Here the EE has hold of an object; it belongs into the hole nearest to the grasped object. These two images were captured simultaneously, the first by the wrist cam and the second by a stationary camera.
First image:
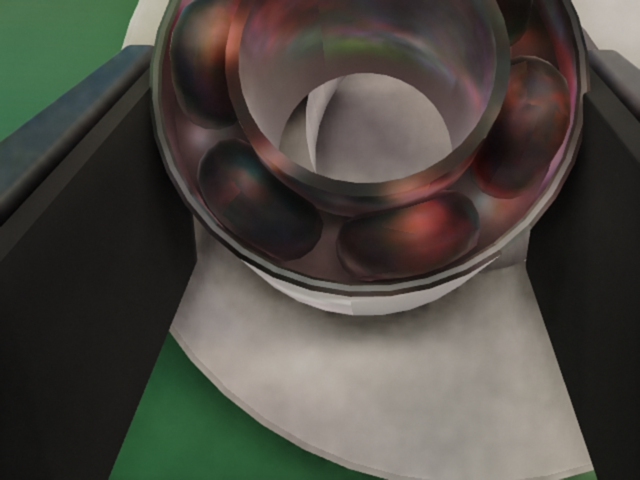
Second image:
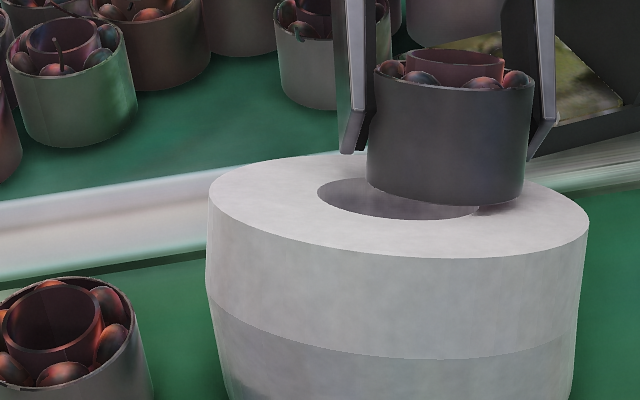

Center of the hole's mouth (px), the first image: [460, 118]
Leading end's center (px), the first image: [364, 158]
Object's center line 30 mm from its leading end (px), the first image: [365, 83]
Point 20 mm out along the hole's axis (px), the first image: [481, 69]
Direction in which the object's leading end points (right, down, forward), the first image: [0.05, 0.16, 0.99]
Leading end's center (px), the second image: [443, 184]
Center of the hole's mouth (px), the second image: [397, 197]
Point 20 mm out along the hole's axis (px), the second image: [403, 127]
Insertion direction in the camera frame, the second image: [-0.06, 0.96, 0.26]
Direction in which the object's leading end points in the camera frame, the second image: [-0.06, 0.96, 0.28]
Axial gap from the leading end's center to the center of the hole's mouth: 2.7 mm
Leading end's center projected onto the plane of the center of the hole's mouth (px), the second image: [442, 193]
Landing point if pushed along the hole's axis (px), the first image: [364, 163]
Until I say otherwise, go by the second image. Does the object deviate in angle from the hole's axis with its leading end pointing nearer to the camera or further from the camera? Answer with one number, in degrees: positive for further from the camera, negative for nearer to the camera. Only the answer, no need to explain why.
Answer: 1
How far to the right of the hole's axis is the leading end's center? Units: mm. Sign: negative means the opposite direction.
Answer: 12.5
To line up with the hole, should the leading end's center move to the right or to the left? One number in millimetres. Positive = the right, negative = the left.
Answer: -12.5
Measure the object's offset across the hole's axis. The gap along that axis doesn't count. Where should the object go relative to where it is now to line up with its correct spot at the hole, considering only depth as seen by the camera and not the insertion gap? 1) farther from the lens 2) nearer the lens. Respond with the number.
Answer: 2
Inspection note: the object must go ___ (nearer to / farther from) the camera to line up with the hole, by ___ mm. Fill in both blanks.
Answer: Nearer to, 9.4 mm
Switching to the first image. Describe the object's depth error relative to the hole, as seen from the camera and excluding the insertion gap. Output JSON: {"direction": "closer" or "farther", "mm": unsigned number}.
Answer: {"direction": "closer", "mm": 9.8}
